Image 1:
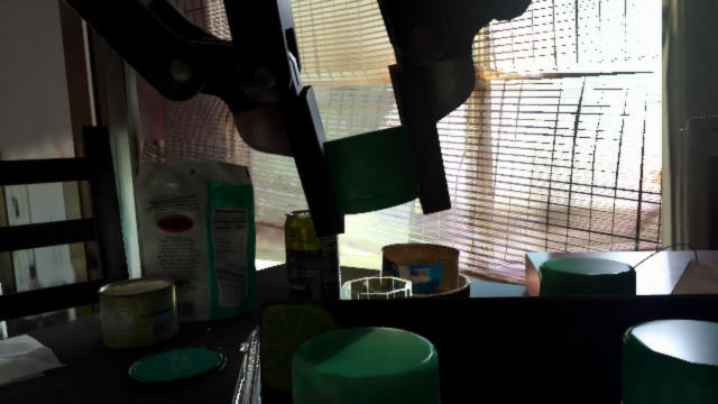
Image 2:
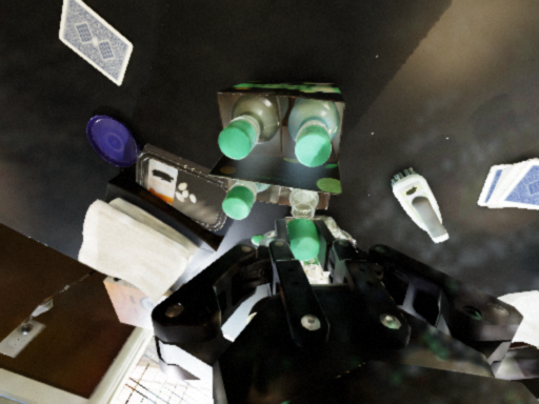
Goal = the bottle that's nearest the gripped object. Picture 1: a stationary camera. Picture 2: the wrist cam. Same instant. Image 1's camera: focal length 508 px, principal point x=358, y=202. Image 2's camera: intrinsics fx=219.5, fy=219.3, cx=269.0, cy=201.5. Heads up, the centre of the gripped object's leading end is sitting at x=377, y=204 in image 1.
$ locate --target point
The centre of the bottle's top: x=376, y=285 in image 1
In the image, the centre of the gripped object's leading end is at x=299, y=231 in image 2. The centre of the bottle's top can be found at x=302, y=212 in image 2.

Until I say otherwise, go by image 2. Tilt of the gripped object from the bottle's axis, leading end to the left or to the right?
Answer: left

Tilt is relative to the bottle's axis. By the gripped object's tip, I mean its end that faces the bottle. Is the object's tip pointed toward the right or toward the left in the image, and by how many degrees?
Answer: Toward the left, 10°

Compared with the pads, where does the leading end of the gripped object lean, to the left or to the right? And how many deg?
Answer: right, 1°

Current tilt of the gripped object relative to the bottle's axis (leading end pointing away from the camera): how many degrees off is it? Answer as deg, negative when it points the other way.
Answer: 3

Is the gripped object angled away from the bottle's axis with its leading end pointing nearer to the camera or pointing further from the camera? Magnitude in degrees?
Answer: further, 3°

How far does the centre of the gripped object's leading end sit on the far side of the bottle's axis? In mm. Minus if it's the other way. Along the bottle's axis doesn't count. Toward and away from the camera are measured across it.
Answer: 1.8

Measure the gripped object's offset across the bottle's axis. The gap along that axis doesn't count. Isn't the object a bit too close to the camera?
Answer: No
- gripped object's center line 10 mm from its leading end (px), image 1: x=370, y=168
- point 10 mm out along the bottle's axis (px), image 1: x=375, y=249
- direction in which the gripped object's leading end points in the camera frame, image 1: [0.21, 0.97, 0.13]
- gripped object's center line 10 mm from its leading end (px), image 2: x=301, y=239
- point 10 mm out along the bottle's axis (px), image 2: x=302, y=219
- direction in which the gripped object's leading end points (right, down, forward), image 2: [0.00, -0.52, 0.85]
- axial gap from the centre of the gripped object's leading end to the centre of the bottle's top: 22.4 mm
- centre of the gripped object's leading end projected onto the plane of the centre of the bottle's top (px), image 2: x=301, y=213
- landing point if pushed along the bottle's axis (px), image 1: x=380, y=283
